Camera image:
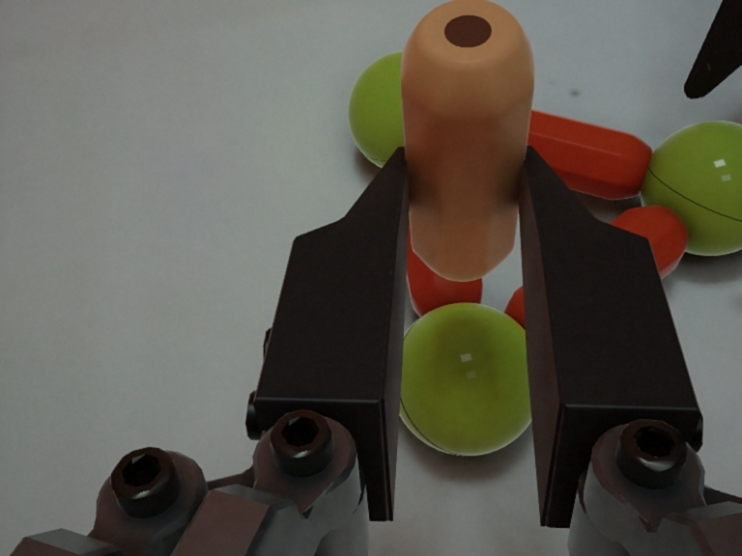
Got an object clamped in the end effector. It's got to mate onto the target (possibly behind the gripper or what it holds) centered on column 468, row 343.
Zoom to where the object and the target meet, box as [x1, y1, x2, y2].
[320, 180, 580, 440]
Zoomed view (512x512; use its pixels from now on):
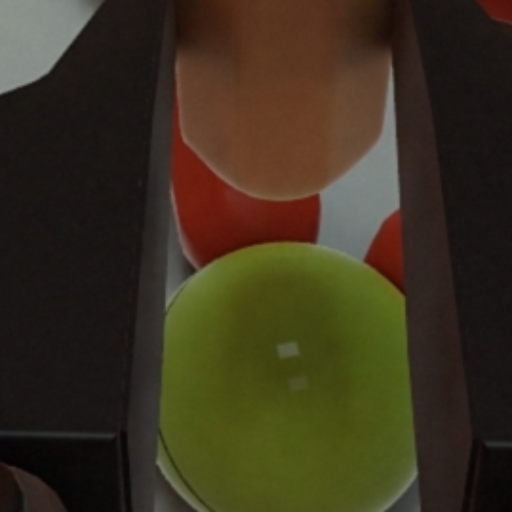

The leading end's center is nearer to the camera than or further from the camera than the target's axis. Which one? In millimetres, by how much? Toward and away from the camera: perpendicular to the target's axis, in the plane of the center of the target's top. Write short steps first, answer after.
Leading end at (275, 281), target at (292, 322)
Gap along the axis ≈ 2.4 mm
Pushed straight on, it lands at (275, 292)
Its miss has a component of 29.0 px further from the camera
Scale that way ≈ 8.24 px/mm
Offset = 29.0 / 8.24 = 3.5 mm
Answer: 3.5 mm further

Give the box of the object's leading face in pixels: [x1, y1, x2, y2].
[139, 167, 415, 407]

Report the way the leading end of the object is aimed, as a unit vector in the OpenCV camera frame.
[0.08, 0.53, 0.84]

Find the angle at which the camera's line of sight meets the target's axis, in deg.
27

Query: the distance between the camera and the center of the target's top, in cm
16.6 cm

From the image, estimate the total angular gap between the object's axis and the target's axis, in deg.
1
